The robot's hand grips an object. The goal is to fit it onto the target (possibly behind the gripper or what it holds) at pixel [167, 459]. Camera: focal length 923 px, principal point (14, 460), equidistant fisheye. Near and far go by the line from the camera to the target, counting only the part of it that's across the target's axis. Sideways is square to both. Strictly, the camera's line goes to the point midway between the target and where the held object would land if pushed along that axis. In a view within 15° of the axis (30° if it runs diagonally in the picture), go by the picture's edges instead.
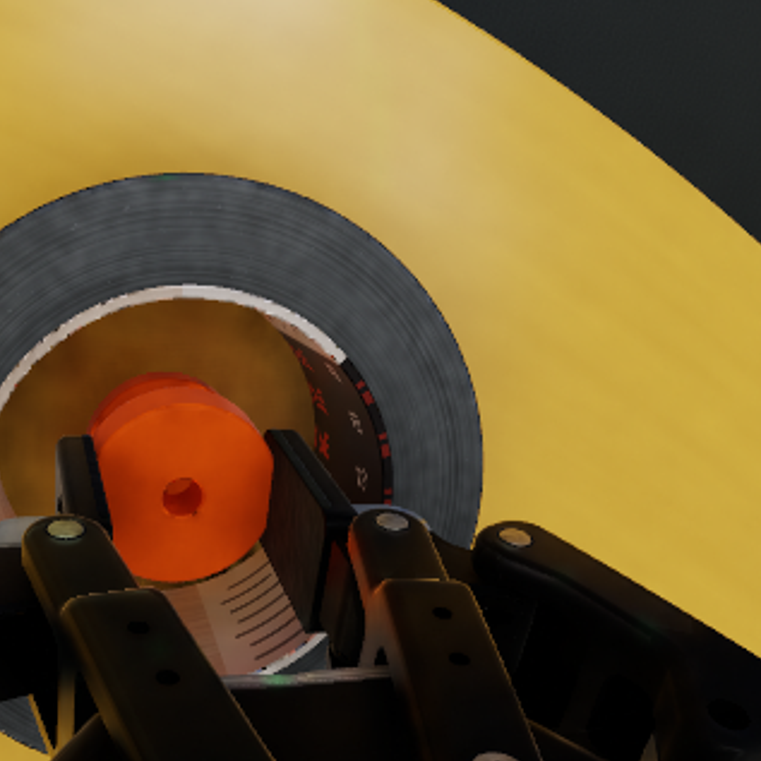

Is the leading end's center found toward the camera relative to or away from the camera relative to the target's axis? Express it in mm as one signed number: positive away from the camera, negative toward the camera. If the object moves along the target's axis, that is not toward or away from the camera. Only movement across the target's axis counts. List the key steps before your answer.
Leading end at (173, 475), target at (167, 459)
Gap along the axis ≈ 28.0 mm
Pushed straight on, it lands at (157, 438)
Its miss has a component of 22.6 px toward the camera
Scale that way ≈ 4.38 px/mm
Offset = 22.6 / 4.38 = 5.2 mm
Answer: -5.2

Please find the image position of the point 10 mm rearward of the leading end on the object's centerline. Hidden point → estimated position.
(182, 498)

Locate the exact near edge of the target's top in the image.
(134, 385)

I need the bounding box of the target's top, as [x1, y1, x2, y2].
[85, 379, 246, 536]

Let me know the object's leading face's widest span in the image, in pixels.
189 px

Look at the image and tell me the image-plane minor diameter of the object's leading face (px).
168 px

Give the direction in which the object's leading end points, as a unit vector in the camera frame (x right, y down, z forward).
[-0.01, -0.41, 0.91]

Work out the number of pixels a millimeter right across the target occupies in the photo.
4.5

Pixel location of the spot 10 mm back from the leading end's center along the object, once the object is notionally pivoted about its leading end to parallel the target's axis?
(180, 491)
